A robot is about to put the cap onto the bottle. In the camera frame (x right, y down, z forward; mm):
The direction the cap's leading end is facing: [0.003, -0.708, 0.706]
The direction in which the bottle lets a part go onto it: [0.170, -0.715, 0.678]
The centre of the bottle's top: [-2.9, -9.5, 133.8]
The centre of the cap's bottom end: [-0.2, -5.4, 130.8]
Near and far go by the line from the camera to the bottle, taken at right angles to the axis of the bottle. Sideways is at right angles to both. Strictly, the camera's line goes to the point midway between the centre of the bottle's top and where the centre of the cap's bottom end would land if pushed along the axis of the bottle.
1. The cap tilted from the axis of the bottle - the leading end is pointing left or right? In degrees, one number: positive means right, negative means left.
-9
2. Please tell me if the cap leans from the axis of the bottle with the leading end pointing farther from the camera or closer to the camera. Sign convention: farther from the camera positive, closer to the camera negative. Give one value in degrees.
3
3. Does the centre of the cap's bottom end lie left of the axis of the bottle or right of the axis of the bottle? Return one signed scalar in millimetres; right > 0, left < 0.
3.6
